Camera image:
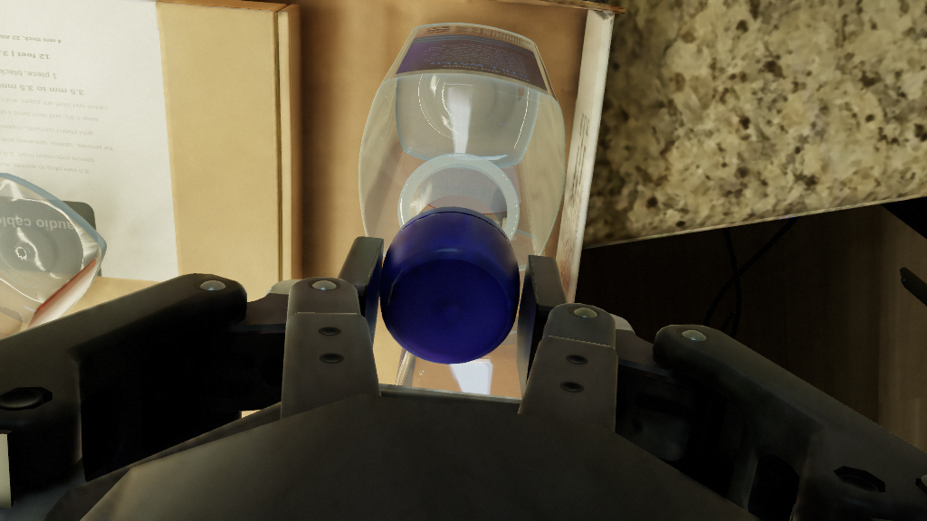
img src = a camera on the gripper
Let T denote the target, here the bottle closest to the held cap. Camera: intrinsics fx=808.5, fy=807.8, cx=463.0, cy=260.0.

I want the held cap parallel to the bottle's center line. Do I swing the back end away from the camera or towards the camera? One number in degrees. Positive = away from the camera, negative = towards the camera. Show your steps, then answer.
Leading end at (451, 263)
20 mm back along its center line: (448, 306)
If it were straight, that would be at (448, 300)
The difference has a component of 6.0 px away from the camera
At about 4.2 px/mm, that's 6.0 / 4.2 = 1.4 mm
Its back end leans asin(1.4 / 20) = 4° that way, so its leading end points towards the camera
Answer: -4

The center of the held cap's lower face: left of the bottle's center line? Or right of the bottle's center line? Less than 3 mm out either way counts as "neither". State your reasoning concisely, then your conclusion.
Leading end at (451, 263), bottle at (456, 238)
Gap along the axis ≈ 14.6 mm
Pushed straight on, it lands at (453, 239)
Its miss has a component of 3.1 px left
Scale that way ≈ 3.97 px/mm
Offset = 3.1 / 3.97 = 0.8 mm
Answer: neither

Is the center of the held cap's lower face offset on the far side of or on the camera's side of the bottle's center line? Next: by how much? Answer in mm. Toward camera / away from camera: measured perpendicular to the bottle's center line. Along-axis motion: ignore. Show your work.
Leading end at (451, 263), bottle at (456, 238)
Gap along the axis ≈ 14.6 mm
Pushed straight on, it lands at (453, 239)
Its miss has a component of 2.1 px away from the camera
Scale that way ≈ 3.68 px/mm
Offset = 2.1 / 3.68 = 0.6 mm
Answer: Far side, 0.6 mm

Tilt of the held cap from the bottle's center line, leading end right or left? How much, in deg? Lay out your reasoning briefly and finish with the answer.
Leading end at (451, 263)
20 mm back along its center line: (448, 306)
If it were straight, that would be at (448, 300)
The difference has a component of 1.0 px right
At about 4.69 px/mm, that's 1.0 / 4.69 = 0.2 mm
Its back end leans asin(0.2 / 20) = 1° that way, so its leading end points left
Answer: Left, 1°

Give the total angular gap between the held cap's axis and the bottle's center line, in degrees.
4°
